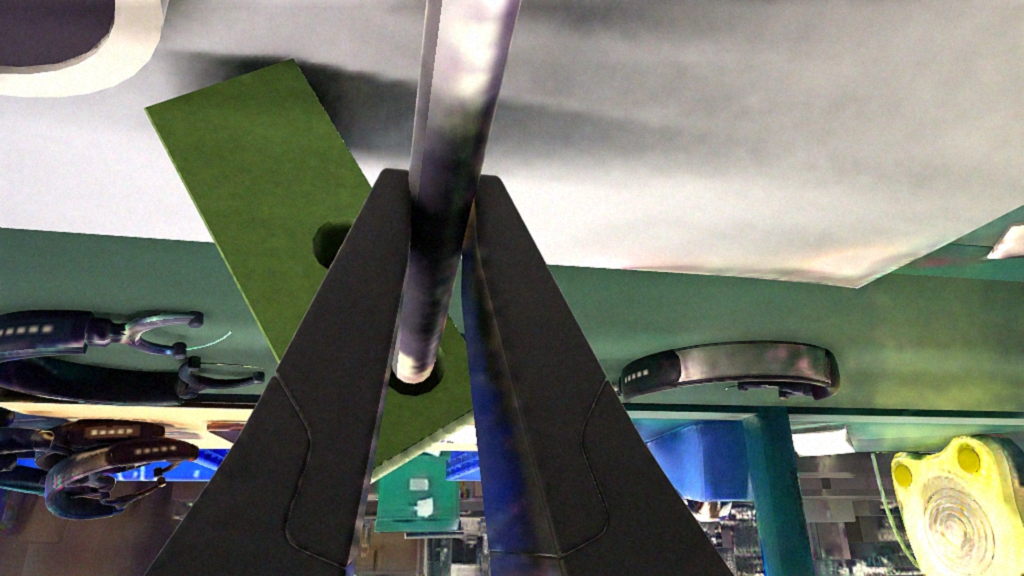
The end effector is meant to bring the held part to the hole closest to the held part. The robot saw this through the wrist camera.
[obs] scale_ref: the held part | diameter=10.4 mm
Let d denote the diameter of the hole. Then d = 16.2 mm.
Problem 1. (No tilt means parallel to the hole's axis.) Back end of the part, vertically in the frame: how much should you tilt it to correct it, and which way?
6°, down
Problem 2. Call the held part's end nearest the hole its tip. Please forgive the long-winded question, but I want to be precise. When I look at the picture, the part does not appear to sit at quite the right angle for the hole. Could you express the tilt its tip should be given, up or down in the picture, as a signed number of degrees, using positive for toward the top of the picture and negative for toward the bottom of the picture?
+6°
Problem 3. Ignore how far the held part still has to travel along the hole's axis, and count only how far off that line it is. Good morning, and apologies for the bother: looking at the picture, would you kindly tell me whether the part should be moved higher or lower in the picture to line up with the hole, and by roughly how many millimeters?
Higher, by 2.5 mm
